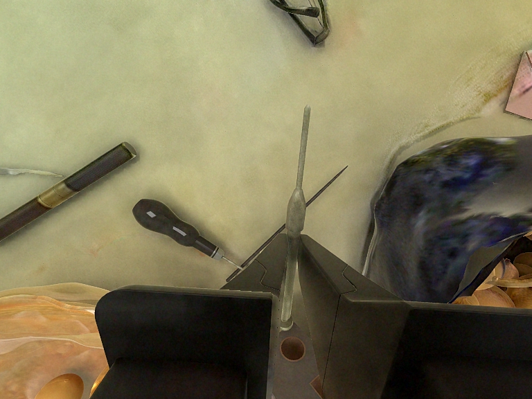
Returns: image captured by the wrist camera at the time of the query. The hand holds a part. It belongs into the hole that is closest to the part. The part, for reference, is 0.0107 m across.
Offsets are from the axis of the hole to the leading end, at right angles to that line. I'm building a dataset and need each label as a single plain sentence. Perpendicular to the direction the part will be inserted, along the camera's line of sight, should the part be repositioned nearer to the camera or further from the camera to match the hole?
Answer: It should be repositioned nearer to the camera.

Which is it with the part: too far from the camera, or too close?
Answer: Too far from the camera, 2.1 mm.

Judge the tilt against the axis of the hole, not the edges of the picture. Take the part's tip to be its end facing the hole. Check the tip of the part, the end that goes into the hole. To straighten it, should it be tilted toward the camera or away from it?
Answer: Toward the camera

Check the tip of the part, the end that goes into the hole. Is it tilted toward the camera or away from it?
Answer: Away from it

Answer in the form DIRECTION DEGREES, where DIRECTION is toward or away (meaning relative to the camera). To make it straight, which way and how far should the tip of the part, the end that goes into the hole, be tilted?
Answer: toward 7

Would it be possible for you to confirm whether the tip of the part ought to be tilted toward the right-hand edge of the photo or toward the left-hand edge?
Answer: It ought to be tilted toward the right-hand edge.

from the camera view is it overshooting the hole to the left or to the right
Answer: to the left

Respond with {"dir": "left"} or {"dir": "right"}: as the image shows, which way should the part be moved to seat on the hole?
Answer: {"dir": "right"}

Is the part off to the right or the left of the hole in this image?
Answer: The left
